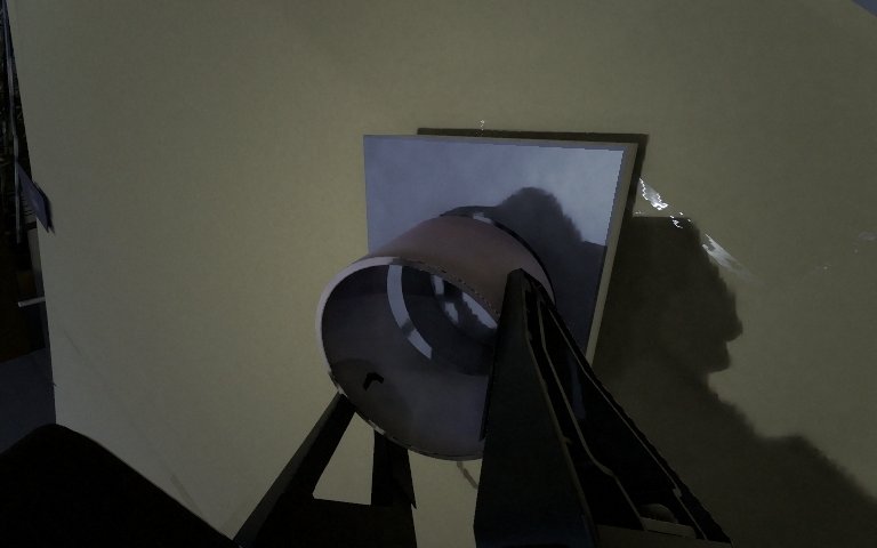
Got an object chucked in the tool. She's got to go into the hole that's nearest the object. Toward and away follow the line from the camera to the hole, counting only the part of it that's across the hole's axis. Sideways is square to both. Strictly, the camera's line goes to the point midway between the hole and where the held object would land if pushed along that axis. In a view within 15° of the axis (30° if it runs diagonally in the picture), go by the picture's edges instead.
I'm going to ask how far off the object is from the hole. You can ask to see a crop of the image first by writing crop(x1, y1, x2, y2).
crop(310, 110, 670, 470)
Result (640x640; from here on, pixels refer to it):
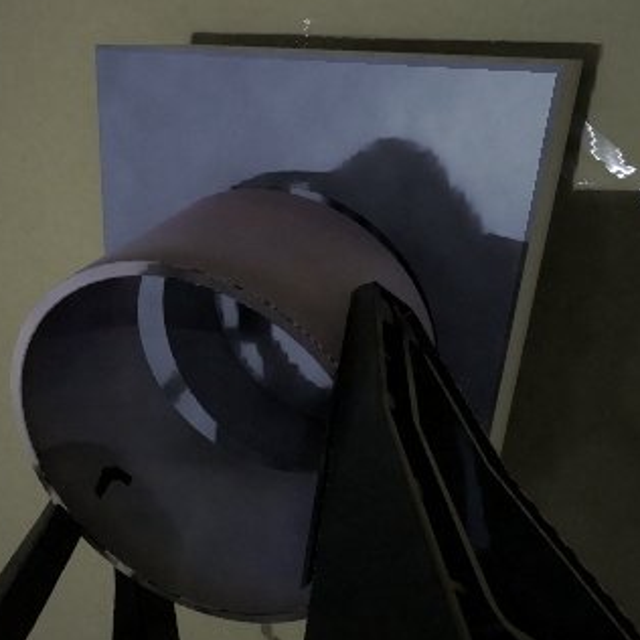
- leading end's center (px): (268, 346)
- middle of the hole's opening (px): (284, 336)
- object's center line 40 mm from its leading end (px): (198, 436)
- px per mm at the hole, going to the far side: 3.0
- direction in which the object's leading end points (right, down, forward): [0.41, -0.39, 0.83]
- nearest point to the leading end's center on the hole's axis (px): (260, 356)
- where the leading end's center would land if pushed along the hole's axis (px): (293, 326)
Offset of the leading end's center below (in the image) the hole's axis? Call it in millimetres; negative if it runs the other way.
-1
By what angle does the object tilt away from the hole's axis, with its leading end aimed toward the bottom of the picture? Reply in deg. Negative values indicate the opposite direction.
-7.5
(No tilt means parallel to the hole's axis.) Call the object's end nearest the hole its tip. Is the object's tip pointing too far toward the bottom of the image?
No
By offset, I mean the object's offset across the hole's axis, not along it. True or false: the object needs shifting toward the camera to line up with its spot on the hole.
False
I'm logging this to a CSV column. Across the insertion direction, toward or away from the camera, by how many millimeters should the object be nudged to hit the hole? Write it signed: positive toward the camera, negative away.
-4
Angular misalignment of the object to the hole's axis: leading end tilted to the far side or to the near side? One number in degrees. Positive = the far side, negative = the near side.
+1.5
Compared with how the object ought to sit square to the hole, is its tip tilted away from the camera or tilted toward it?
Away from the camera
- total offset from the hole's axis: 4 mm
